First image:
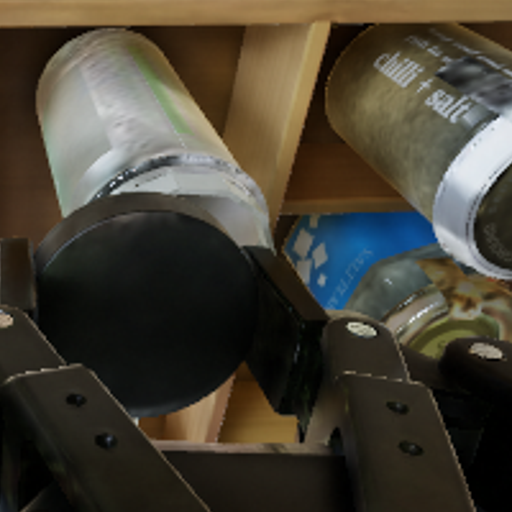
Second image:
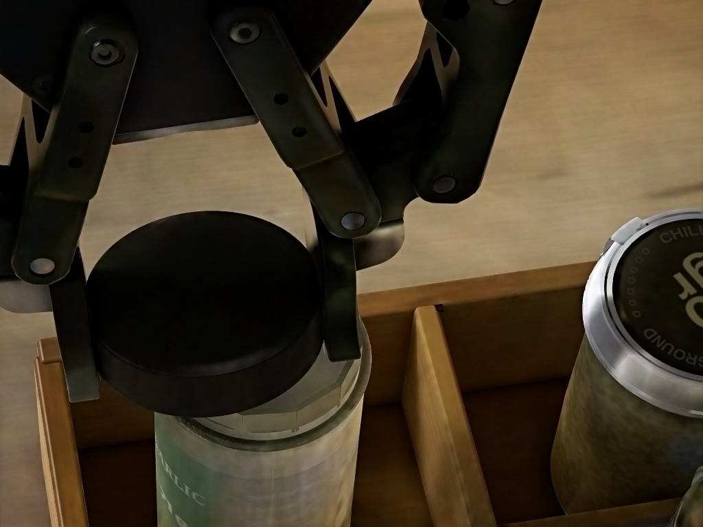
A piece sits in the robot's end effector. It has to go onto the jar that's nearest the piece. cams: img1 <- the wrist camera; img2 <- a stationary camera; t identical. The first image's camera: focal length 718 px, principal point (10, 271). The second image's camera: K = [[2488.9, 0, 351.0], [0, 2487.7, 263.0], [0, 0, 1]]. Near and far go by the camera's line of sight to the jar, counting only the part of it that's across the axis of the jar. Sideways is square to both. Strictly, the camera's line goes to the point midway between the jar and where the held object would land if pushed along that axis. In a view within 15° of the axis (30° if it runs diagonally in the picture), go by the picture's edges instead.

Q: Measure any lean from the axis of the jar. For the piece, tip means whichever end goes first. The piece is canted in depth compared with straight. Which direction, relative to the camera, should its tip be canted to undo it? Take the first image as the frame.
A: Toward the camera

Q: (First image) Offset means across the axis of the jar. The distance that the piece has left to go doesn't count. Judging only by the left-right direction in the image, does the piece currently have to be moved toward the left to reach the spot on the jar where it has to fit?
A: No

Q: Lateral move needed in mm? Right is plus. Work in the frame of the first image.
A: 12 mm
